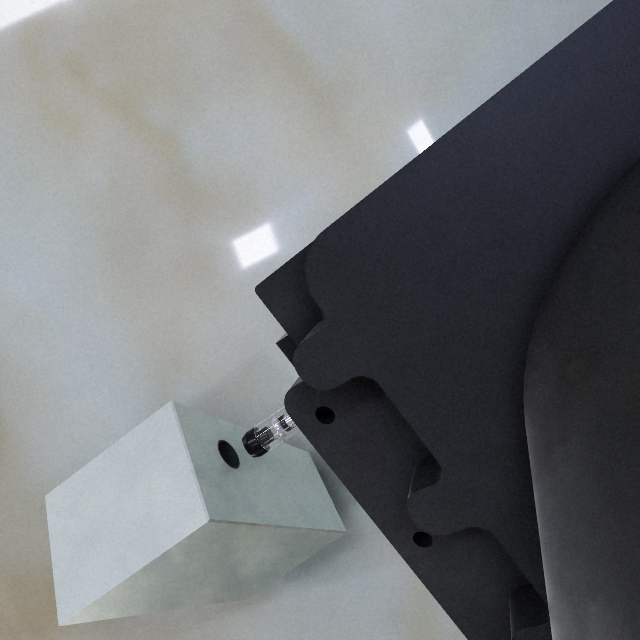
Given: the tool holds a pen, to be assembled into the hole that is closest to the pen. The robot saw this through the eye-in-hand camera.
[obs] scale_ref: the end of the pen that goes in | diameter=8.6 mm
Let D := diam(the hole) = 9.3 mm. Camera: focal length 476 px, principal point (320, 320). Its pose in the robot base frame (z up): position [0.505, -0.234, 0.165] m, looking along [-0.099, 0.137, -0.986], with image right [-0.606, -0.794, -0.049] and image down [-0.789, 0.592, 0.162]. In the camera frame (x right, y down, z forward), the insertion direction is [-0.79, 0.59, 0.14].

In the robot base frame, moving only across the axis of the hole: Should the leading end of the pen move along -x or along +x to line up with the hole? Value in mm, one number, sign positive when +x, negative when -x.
1.5
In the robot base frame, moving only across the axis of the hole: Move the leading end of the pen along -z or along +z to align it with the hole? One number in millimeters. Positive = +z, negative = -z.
-2.0
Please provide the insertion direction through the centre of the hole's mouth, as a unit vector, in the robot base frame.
[0.00, 1.00, 0.00]
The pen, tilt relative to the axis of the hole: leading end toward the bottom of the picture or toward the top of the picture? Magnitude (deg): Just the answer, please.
2 degrees up
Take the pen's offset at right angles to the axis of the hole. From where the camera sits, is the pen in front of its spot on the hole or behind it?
in front
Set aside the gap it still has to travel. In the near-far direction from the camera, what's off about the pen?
It's too near the camera.
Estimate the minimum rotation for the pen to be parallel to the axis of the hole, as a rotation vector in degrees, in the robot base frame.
[-1, 0, 2]
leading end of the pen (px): (248, 447)
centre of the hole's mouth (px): (228, 454)
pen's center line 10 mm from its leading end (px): (275, 429)
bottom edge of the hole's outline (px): (237, 466)
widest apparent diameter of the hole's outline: 30 px
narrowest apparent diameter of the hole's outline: 13 px
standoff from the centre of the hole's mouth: 7.3 mm
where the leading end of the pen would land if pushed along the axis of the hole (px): (230, 460)
